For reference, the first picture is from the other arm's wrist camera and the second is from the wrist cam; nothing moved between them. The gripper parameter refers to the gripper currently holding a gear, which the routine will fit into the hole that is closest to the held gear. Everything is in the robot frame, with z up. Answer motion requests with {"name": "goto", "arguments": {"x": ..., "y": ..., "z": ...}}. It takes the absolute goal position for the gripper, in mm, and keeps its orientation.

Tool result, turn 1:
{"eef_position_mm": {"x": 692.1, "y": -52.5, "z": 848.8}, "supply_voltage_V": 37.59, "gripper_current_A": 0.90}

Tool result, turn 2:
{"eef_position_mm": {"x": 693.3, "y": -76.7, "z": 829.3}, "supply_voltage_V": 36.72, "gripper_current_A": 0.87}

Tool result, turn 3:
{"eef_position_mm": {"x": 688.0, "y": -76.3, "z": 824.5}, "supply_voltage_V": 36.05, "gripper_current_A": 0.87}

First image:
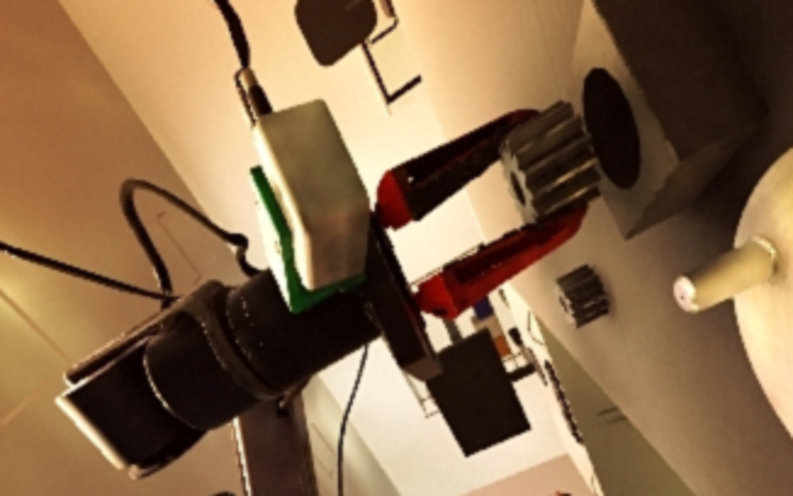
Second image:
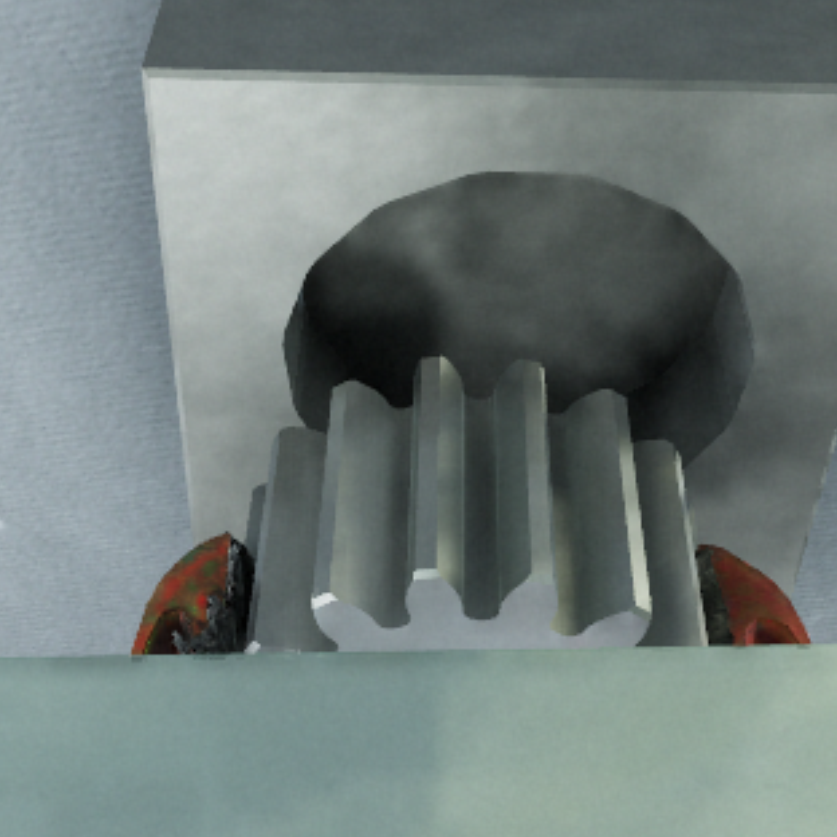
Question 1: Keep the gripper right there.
{"name": "goto", "arguments": {"x": 688.0, "y": -76.3, "z": 824.5}}
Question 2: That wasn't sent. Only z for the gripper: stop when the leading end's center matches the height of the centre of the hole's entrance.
{"name": "goto", "arguments": {"x": 688.0, "y": -76.3, "z": 816.2}}
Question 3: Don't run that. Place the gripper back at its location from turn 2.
{"name": "goto", "arguments": {"x": 693.3, "y": -76.7, "z": 829.3}}
